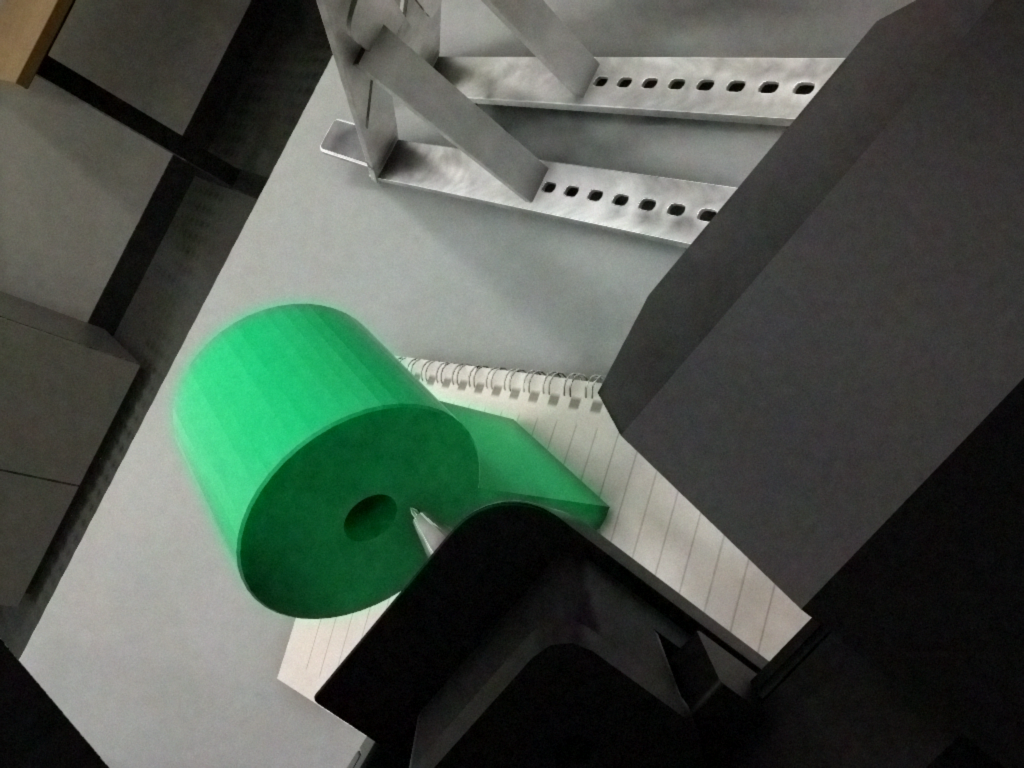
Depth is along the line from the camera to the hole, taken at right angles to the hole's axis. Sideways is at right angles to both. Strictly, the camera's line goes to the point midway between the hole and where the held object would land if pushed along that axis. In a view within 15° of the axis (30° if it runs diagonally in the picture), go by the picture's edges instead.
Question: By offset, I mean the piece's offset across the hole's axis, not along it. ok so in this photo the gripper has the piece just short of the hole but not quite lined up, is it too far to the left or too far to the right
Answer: too far to the right
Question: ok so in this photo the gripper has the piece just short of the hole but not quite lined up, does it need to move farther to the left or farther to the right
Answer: farther to the left
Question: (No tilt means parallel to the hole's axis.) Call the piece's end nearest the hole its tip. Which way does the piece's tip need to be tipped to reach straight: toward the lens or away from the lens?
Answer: Away from the lens, by 16°.
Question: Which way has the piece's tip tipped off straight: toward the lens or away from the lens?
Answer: Toward the lens, by 16°.
